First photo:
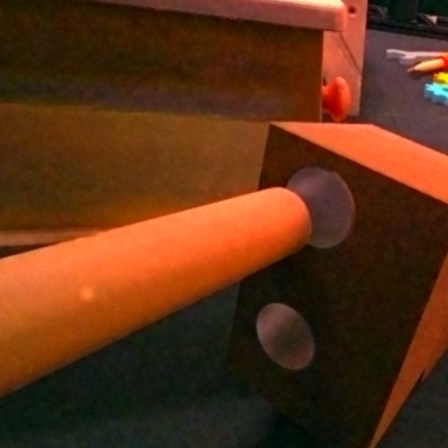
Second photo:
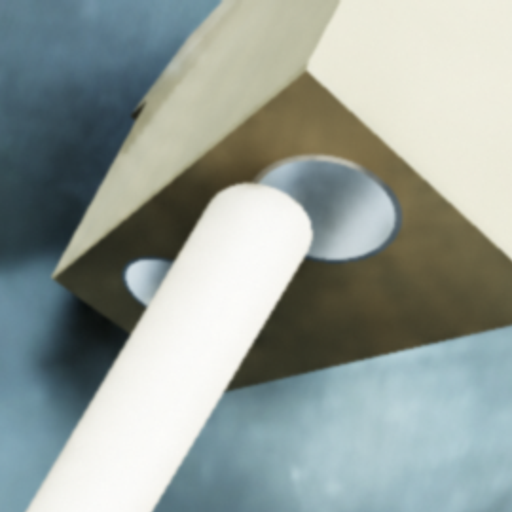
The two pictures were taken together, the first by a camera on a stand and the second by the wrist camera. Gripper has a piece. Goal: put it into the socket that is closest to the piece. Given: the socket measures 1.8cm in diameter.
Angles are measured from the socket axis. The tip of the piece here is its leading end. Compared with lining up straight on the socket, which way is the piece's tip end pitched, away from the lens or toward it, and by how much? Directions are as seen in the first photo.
Toward the lens, 3°

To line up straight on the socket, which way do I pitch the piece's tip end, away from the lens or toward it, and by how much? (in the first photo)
Away from the lens, 3°

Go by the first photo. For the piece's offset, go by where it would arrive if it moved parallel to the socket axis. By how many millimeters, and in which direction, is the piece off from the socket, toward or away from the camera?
7 mm away from the camera

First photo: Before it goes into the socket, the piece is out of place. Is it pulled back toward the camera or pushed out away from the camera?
Pushed out

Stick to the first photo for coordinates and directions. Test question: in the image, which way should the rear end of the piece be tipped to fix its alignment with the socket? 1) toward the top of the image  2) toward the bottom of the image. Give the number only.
1
